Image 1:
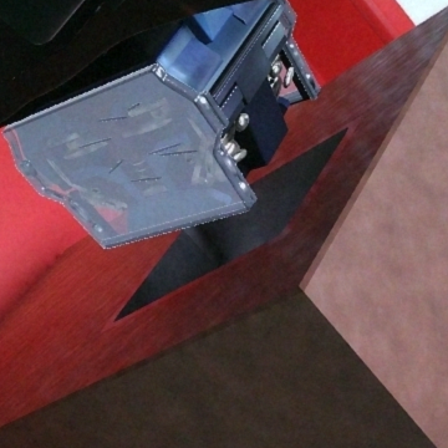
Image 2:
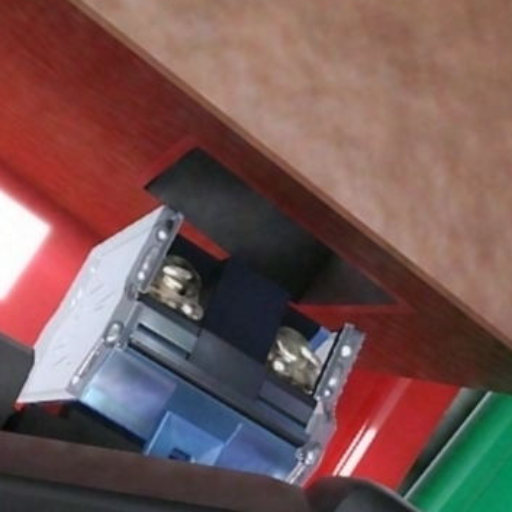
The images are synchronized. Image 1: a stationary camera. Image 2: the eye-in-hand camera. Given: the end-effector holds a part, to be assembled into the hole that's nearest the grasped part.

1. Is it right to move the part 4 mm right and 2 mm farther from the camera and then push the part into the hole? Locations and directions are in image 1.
Not yet. That move goes the wrong way. Swing the part's tail end 3° left and 11° farther from the camera, pivoting on its leading end. Twist it 4° counterclockwise, as seen from its tail end. Shift the part 4 mm left and 2 mm farther from the camera. Then guide it straight in.
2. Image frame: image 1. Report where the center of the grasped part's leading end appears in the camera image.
(212, 170)
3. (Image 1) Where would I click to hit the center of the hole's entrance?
(229, 226)
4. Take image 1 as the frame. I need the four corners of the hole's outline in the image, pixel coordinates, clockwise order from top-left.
(190, 219), (351, 124), (281, 234), (110, 324)
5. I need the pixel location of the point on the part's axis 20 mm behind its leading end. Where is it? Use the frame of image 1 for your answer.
(134, 64)
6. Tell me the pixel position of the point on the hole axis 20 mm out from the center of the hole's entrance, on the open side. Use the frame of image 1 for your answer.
(144, 127)
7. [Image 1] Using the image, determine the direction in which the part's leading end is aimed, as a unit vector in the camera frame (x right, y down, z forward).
[0.53, 0.70, 0.47]
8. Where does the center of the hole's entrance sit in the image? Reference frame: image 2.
(254, 238)
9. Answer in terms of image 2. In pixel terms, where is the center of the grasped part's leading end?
(218, 287)
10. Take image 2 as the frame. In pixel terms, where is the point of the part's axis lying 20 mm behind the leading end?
(145, 426)
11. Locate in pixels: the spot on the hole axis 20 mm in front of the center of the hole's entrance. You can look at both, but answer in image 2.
(165, 362)
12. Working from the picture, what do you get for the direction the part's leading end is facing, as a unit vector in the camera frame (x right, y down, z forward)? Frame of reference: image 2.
[0.46, -0.86, 0.20]
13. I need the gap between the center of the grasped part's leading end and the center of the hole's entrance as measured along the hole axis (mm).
9 mm
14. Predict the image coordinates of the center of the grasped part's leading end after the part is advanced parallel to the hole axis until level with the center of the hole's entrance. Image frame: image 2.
(257, 232)
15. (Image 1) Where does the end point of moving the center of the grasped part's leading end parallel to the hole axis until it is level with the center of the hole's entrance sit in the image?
(248, 213)
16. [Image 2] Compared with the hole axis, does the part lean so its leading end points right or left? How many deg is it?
Left, 8°
